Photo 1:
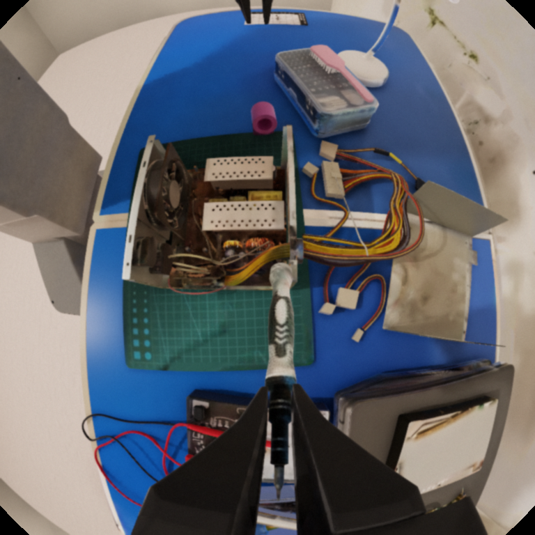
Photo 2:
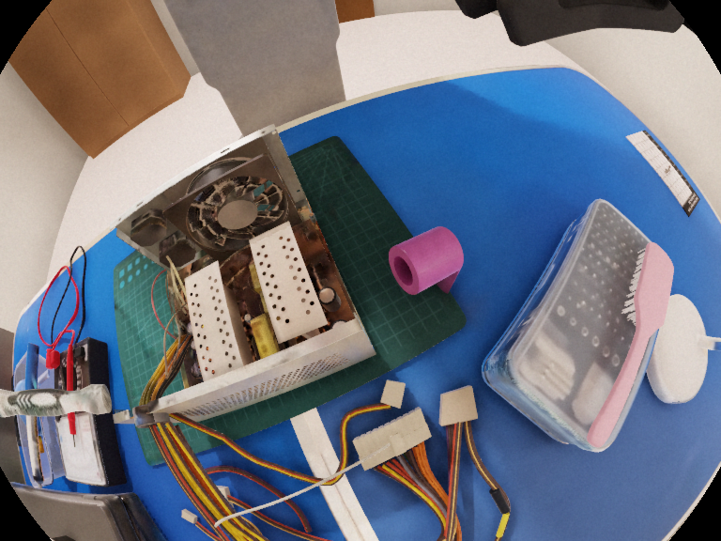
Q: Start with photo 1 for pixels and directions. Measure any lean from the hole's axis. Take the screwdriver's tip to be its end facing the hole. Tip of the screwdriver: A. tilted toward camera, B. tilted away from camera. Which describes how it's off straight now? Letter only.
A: B
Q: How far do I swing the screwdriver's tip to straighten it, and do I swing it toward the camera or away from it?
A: 24°, toward the camera
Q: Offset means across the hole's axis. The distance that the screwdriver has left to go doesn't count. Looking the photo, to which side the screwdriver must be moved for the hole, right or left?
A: Right
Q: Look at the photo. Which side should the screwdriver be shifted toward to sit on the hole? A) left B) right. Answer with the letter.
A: B
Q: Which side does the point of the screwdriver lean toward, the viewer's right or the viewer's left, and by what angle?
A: The viewer's right, 5°
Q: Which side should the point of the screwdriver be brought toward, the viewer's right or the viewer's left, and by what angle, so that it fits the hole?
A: The viewer's left, 5°
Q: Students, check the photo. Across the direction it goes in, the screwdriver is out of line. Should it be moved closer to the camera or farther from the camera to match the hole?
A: Farther
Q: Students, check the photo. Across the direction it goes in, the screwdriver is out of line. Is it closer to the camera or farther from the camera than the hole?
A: Closer
